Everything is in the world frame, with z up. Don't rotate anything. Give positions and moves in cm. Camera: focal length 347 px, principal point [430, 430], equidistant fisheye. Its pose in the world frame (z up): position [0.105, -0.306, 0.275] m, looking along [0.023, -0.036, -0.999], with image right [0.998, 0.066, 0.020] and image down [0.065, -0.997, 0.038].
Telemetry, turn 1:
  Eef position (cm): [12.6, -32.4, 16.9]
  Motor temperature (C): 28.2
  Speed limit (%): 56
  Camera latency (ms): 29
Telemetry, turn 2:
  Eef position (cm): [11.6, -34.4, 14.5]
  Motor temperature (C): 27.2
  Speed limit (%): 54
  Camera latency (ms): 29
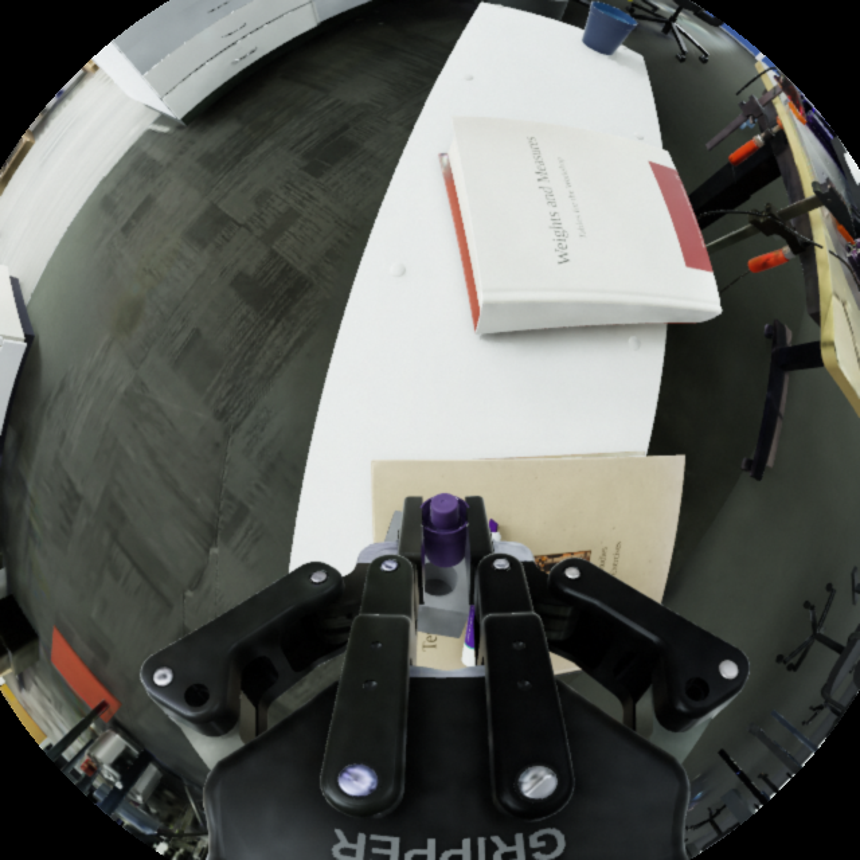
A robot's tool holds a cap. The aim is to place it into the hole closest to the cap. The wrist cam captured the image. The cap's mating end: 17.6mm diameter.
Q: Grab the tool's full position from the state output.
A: [11.6, -34.4, 14.5]
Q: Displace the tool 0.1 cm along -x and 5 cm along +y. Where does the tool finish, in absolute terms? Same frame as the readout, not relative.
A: [11.5, -29.4, 14.5]
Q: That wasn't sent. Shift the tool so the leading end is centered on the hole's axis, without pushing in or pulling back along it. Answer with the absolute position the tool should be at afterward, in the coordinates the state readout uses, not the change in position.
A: [11.5, -34.1, 14.0]
